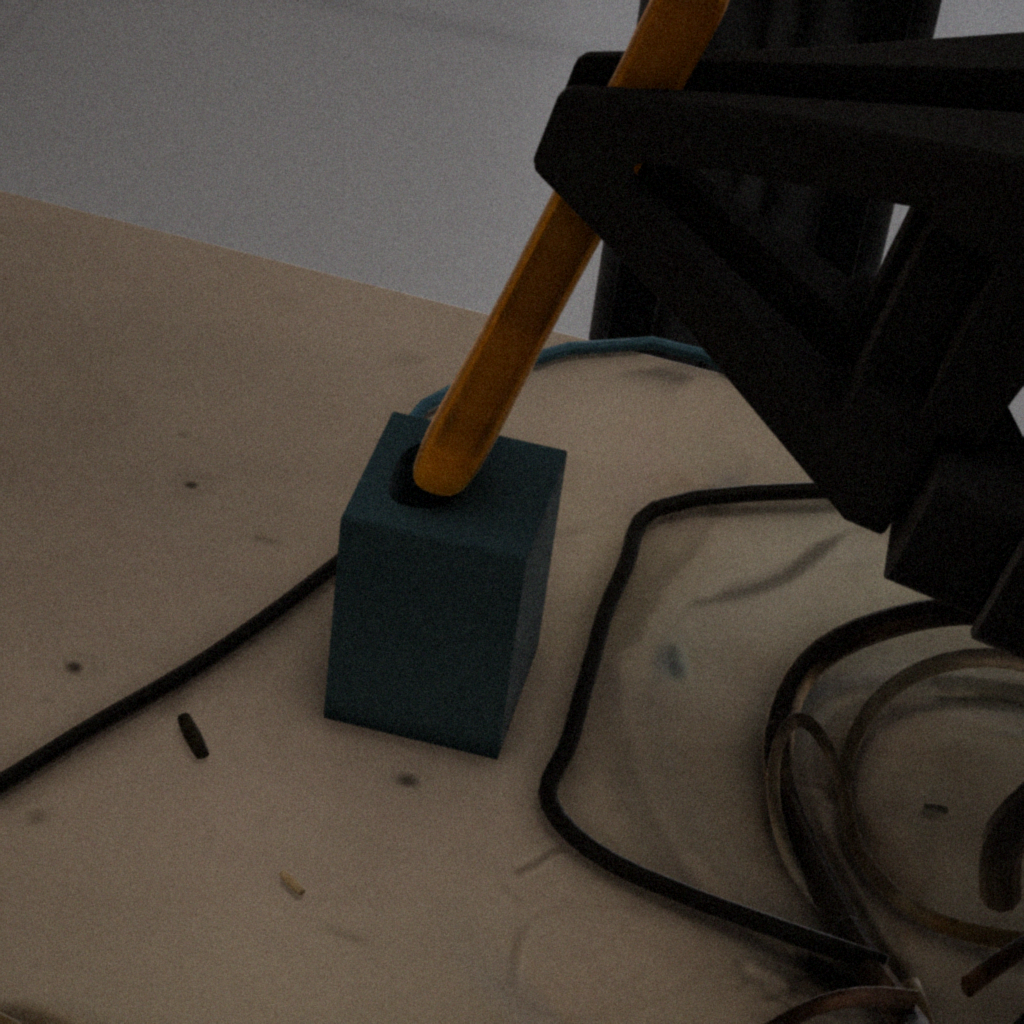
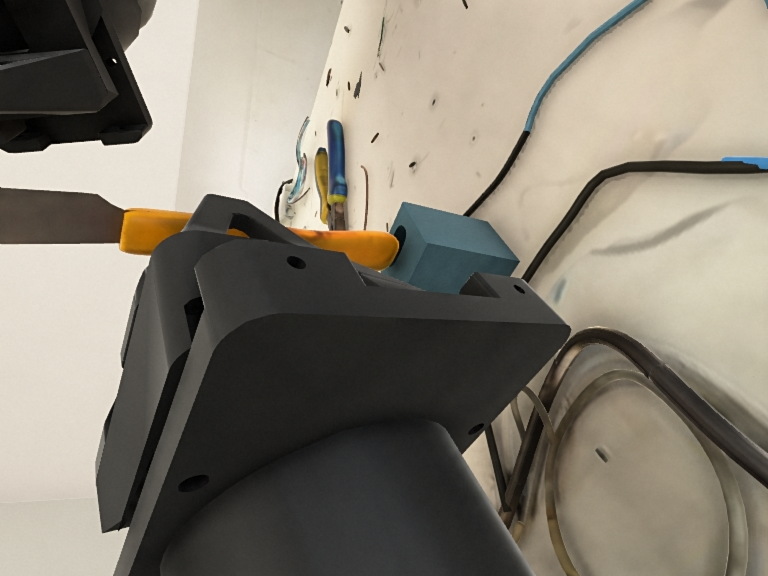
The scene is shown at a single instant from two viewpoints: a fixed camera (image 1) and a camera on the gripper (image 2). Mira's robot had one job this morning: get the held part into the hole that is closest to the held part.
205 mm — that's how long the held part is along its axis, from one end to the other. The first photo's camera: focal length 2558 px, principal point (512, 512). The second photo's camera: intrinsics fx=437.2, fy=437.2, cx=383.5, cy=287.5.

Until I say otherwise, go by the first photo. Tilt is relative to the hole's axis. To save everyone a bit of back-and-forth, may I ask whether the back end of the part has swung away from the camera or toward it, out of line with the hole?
Away
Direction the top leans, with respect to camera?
Away from the camera.
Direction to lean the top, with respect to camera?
Toward the camera.
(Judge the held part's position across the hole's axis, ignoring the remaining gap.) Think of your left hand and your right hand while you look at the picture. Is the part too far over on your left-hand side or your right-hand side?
It's too far over on the right-hand side.
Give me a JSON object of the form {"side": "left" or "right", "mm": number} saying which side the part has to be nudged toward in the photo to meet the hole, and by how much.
{"side": "left", "mm": 1.3}
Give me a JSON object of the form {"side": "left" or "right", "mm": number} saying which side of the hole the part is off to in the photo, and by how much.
{"side": "right", "mm": 1.3}
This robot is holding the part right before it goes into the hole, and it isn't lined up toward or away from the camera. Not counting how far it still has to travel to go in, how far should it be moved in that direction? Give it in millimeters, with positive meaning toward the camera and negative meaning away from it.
-2.9 mm
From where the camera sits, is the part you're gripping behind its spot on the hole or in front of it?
In front
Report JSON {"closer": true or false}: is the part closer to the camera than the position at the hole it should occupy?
{"closer": true}
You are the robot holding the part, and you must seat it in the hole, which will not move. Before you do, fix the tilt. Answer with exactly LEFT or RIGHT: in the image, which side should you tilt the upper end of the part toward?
LEFT
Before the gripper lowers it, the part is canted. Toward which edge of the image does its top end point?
Right
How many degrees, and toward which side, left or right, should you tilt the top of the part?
18 degrees, left
